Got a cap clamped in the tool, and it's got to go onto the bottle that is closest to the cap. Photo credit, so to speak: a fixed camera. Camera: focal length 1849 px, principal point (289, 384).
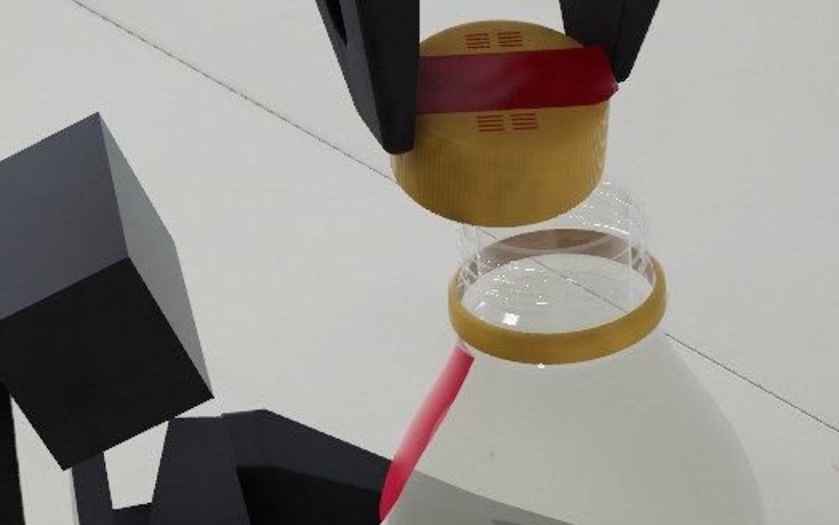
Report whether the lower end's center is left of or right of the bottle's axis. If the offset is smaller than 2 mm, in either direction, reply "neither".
Left
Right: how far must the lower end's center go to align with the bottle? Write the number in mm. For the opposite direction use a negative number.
+6.8
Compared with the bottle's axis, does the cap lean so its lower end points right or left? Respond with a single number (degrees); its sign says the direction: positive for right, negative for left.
-5.9
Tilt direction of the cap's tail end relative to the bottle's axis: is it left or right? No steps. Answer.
Right
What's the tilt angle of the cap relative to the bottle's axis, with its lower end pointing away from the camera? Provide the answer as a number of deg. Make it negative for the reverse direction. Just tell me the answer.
+12.6
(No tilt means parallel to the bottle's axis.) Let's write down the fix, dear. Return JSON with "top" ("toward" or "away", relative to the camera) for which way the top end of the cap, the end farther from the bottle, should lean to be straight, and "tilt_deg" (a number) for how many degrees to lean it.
{"top": "away", "tilt_deg": 12.6}
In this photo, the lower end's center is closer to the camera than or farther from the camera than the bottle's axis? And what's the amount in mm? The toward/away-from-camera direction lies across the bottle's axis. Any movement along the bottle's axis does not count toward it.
Farther, 2.1 mm
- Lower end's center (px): (496, 154)
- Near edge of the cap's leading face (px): (498, 227)
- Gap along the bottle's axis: 8.1 mm
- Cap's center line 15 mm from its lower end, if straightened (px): (488, 55)
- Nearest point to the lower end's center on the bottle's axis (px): (547, 157)
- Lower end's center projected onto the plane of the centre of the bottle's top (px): (501, 205)
